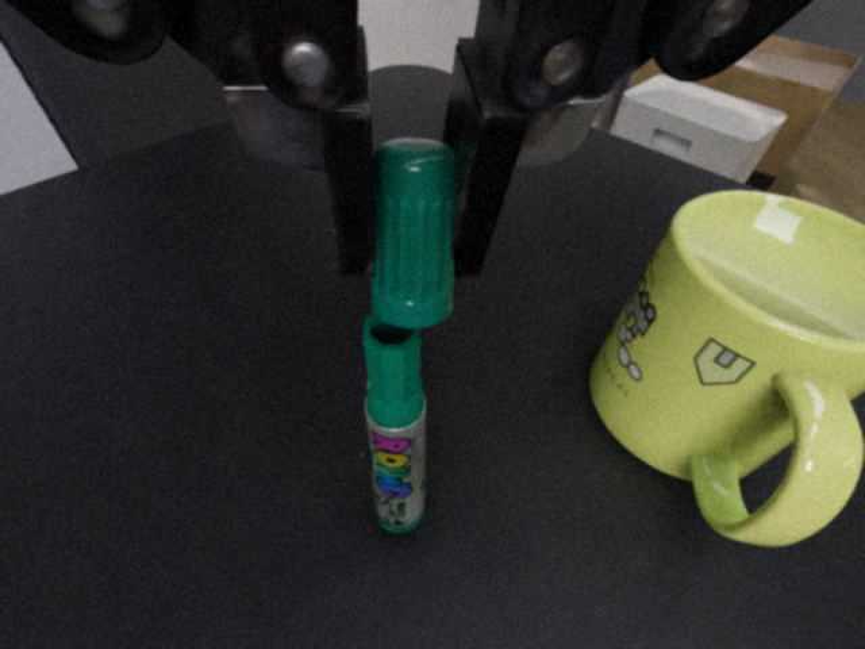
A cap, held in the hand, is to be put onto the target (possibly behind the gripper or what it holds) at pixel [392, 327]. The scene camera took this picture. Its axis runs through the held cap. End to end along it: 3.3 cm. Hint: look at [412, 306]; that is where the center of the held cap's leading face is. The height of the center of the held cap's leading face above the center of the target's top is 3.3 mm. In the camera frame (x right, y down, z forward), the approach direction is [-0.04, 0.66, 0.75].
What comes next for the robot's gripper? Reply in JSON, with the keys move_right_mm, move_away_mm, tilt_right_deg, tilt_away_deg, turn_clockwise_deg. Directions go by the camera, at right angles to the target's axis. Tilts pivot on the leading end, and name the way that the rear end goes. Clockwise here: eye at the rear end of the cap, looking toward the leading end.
{"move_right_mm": -4.5, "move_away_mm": -2.9, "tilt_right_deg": -1, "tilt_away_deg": -15, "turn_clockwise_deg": 0}
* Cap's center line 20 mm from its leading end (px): [414, 216]
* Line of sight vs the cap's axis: 58.5 degrees
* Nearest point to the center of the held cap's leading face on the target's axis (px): [391, 317]
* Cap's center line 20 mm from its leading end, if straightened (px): [413, 230]
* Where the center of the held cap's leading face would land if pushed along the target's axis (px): [412, 316]
